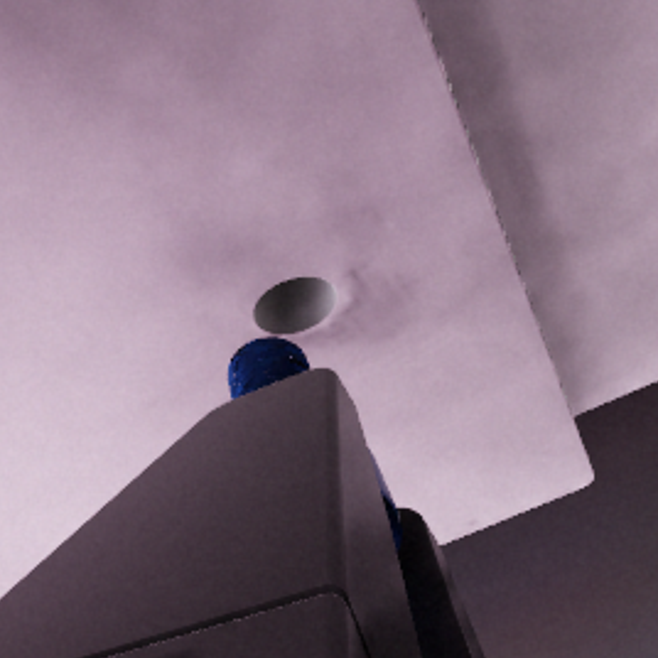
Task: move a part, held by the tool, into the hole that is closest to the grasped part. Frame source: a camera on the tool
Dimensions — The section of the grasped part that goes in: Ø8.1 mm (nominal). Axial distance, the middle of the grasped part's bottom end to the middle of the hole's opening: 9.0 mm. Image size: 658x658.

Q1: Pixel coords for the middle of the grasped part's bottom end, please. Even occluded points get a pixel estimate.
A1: [267, 370]
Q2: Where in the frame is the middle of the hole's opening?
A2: [295, 307]
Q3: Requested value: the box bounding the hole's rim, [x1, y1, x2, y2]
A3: [254, 278, 336, 334]
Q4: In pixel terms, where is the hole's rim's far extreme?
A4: [302, 331]
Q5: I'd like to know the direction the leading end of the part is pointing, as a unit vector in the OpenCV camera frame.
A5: [-0.12, -0.48, 0.87]
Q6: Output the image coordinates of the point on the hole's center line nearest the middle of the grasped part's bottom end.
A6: [318, 373]
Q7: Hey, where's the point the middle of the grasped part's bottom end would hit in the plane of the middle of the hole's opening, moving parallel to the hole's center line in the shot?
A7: [246, 302]
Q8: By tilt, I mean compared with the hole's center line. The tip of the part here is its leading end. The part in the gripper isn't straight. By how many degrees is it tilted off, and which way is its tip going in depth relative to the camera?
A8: 26°, tip away from the camera
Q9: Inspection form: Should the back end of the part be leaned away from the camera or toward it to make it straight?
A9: The back end should be leaned 26° away from the camera.
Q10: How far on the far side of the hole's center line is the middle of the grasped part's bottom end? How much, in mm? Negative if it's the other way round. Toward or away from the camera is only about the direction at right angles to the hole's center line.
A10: -3.3
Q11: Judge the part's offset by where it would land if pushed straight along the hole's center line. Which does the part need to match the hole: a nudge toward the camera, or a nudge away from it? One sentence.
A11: It needs a nudge away from the camera.
